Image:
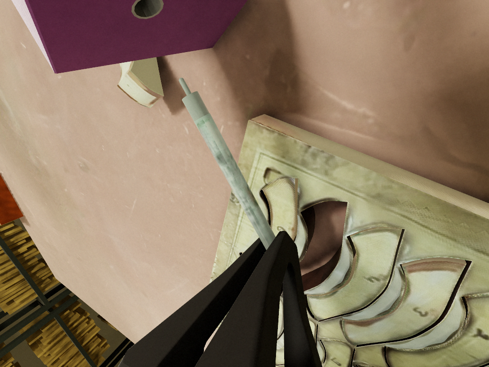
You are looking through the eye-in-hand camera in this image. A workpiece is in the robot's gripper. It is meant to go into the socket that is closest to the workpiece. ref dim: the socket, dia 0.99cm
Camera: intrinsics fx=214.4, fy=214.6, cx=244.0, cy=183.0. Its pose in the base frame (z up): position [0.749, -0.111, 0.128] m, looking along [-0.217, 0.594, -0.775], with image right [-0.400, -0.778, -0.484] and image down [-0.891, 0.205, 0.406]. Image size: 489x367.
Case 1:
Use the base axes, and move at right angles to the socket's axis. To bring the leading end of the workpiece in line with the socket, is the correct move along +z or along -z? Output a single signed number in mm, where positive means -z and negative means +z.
0.0
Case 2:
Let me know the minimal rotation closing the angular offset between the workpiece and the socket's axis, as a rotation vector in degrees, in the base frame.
[0, 6, 0]
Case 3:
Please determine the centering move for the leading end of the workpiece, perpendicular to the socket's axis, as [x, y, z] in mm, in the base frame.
[0.0, -0.2, 0.0]
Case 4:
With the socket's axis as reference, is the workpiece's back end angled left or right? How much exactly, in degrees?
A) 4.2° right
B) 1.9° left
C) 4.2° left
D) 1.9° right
A
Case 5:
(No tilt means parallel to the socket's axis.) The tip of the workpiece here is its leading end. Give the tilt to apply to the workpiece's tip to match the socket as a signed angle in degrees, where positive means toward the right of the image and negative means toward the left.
+4.2°
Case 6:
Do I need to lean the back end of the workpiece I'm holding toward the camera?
Yes.
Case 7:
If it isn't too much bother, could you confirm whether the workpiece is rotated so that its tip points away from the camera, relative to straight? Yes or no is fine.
No
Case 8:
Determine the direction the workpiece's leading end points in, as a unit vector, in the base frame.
[0.99, 0.01, 0.11]
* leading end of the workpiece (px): [180, 77]
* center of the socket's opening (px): [147, 7]
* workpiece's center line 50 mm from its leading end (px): [239, 186]
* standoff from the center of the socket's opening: 25.3 mm
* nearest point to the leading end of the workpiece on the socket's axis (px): [180, 77]
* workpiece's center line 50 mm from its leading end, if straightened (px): [233, 191]
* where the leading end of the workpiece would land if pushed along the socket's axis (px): [147, 8]
